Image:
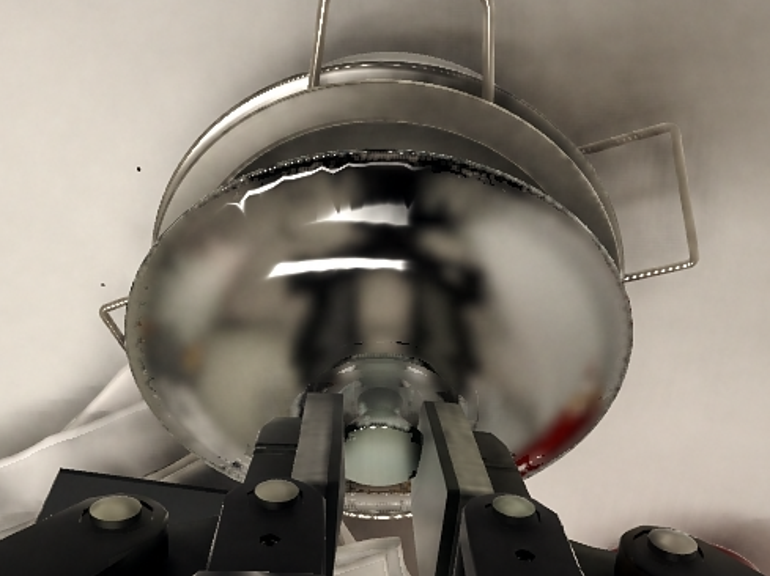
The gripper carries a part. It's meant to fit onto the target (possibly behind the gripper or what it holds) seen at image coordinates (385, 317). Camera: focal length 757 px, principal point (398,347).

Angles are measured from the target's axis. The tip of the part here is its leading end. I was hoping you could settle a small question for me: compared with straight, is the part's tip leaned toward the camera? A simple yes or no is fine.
Yes
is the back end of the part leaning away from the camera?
yes
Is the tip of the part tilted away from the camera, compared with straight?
No
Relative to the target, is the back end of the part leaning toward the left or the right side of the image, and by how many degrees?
Toward the right side, 3 degrees
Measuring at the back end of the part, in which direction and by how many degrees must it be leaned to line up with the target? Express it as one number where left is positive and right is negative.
+3°
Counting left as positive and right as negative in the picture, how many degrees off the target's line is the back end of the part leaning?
-3°
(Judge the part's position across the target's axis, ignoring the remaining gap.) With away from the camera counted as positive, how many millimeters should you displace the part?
-1.4 mm
